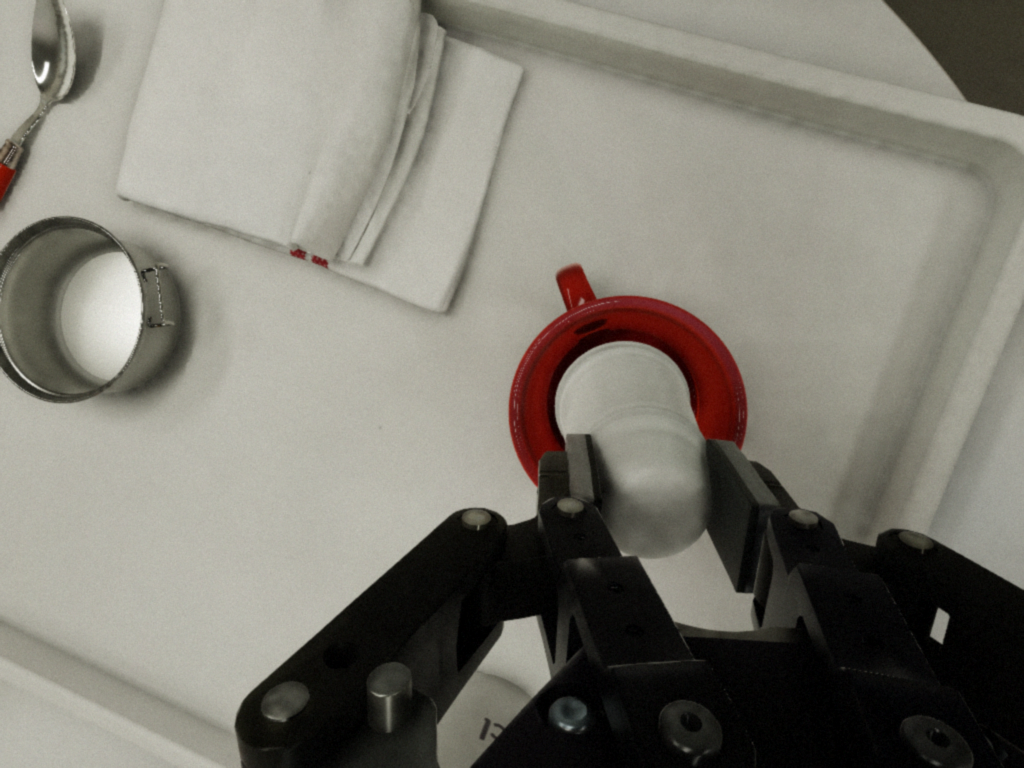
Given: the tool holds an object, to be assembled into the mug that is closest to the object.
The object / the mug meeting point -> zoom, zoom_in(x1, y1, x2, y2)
zoom_in(420, 140, 840, 560)
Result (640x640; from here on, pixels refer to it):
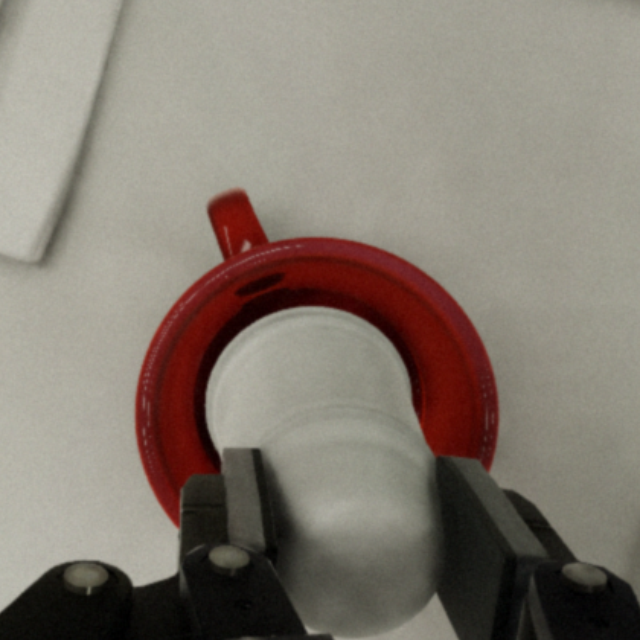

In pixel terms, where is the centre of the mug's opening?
(312, 416)

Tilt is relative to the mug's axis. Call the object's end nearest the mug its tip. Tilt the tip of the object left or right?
Right

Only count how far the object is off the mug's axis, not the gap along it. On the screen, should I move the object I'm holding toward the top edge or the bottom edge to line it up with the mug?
bottom

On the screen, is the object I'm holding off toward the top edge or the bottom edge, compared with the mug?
top

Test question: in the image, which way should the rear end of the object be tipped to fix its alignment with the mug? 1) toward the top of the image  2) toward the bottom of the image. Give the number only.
1

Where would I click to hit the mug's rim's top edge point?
(313, 253)

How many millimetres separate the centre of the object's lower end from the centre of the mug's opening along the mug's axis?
Can't tell exactly from nearly end-on: probably 16 to 41 mm. A side view would help.

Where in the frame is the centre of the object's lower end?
(306, 403)

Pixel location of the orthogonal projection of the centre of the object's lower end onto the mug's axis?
(314, 423)

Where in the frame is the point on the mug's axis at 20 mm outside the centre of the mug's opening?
(313, 421)

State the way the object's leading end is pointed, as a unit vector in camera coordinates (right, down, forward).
[0.04, -0.34, 0.94]

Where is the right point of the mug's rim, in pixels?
(482, 417)

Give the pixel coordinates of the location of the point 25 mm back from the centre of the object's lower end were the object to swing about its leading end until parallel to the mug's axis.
(308, 409)

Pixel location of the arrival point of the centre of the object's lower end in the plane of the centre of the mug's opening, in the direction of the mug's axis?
(305, 397)

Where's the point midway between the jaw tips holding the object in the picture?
(337, 502)

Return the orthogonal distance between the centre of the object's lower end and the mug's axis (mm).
5.0
